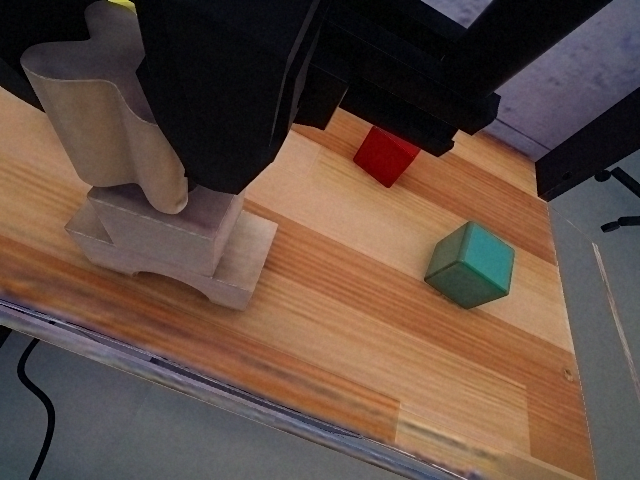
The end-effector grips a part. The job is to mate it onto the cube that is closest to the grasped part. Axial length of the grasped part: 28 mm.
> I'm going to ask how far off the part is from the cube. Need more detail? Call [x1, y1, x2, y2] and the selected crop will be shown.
[0, 0, 360, 360]
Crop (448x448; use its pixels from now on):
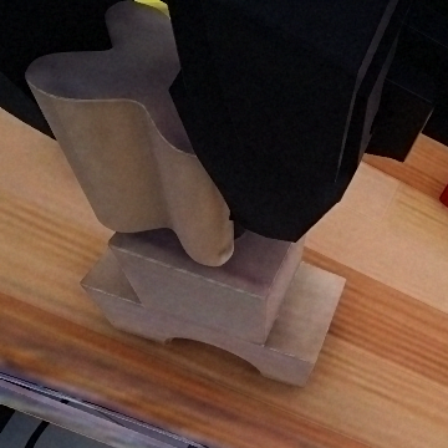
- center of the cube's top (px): (222, 217)
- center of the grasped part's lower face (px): (189, 202)
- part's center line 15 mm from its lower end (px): (179, 144)
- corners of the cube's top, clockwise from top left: (184, 144), (314, 197), (266, 300), (101, 242)
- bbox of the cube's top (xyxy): [101, 144, 314, 300]
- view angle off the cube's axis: 38.0°
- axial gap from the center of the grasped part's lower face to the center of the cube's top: 2.5 mm
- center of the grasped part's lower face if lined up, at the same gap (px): (221, 209)
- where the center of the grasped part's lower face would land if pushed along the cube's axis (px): (191, 210)
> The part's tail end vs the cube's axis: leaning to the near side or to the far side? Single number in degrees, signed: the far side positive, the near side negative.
-0.9
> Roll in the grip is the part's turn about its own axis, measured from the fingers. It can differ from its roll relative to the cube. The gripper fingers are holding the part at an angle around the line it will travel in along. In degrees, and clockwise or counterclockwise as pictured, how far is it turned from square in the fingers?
1.8 degrees, counterclockwise
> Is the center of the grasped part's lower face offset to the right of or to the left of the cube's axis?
left
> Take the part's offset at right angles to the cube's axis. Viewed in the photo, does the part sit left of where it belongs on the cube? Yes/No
Yes
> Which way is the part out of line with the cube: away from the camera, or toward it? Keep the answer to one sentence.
It is out of line away from the camera.
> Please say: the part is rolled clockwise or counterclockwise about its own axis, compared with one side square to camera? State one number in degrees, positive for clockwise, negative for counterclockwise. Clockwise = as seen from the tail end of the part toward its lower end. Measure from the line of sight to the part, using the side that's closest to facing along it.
+32.7
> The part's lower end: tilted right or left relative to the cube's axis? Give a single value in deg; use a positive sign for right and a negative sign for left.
-1.1
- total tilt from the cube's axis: 1.4°
